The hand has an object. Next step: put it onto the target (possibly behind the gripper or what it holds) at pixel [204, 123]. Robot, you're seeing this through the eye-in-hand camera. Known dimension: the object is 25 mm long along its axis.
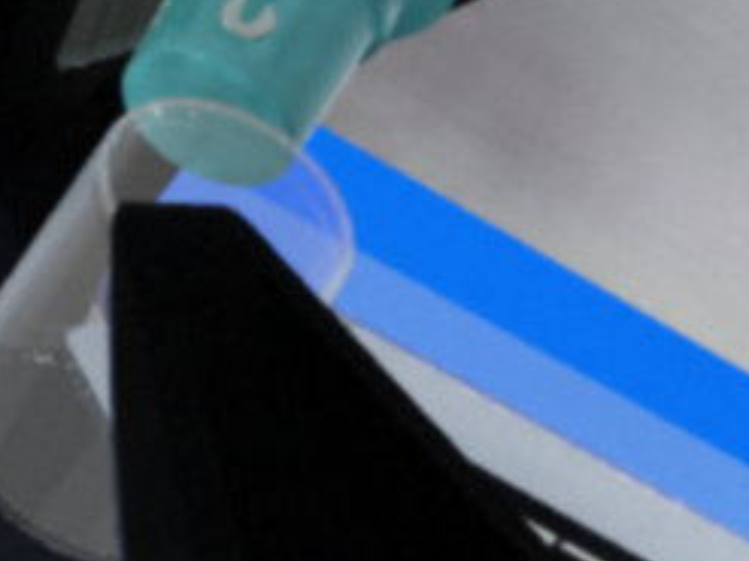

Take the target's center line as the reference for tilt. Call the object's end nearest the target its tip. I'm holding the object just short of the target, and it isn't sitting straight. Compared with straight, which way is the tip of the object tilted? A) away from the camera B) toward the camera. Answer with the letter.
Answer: A
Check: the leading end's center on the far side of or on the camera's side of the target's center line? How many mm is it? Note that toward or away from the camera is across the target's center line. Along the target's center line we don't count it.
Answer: 1.9 mm to the far side
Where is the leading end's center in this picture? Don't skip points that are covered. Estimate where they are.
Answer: (224, 208)
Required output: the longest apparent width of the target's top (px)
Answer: 193
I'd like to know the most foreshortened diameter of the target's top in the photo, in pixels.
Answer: 110
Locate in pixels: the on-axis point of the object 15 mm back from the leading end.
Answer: (134, 352)
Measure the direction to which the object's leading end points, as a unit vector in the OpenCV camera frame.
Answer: [0.41, -0.49, 0.77]
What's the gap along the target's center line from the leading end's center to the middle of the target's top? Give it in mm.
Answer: 4.4 mm
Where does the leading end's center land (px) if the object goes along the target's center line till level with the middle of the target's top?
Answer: (248, 165)
